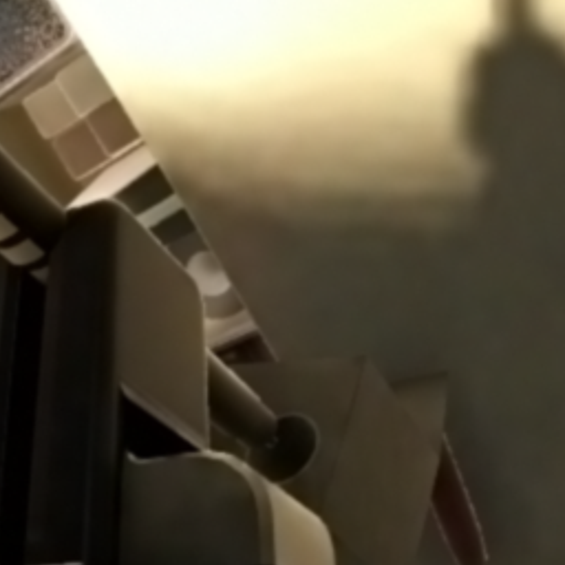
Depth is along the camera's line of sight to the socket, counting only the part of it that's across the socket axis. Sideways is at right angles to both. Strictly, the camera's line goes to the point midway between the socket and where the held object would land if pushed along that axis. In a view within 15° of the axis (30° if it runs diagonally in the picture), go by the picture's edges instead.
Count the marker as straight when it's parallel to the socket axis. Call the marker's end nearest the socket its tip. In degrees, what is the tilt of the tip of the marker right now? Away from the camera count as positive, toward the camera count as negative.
+14°
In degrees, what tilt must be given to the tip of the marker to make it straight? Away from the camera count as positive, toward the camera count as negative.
-14°
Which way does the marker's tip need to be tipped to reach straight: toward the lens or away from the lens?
Toward the lens, by 14°.
